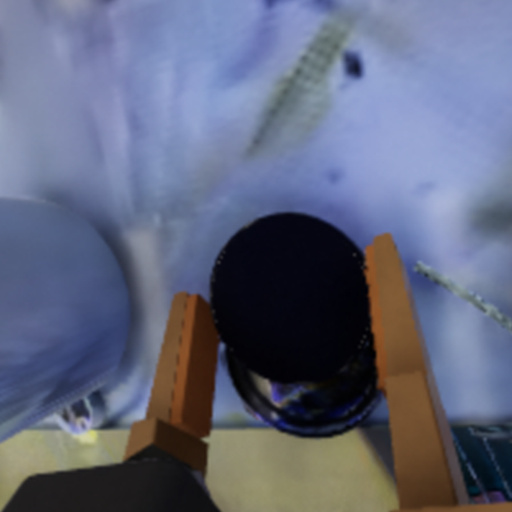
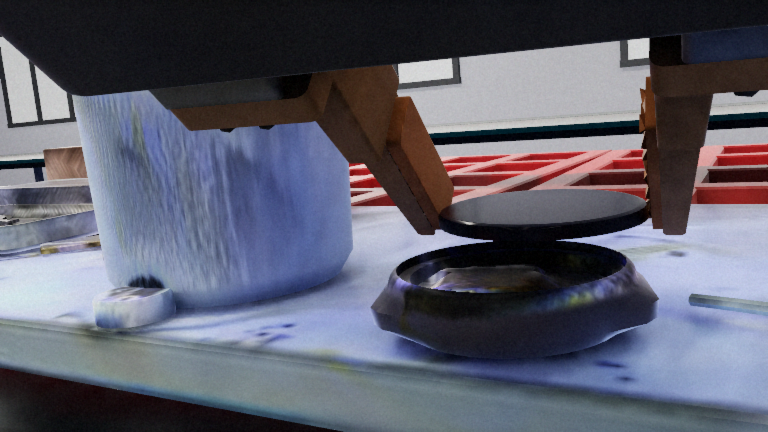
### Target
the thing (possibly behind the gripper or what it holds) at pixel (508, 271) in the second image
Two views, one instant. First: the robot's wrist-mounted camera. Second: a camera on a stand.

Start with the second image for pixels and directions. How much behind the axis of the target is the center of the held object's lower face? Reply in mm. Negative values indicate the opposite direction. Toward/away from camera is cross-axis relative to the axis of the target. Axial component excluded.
15.3
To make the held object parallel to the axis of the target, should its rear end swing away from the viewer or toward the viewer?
away
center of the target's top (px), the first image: (303, 355)
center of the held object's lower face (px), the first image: (290, 300)
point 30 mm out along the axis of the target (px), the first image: (262, 392)
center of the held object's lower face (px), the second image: (540, 218)
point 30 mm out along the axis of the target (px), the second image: (499, 122)
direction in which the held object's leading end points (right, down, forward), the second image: [0.09, 0.98, 0.18]
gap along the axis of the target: 8.1 mm
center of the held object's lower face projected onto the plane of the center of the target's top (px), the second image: (542, 254)
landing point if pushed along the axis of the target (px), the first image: (300, 295)
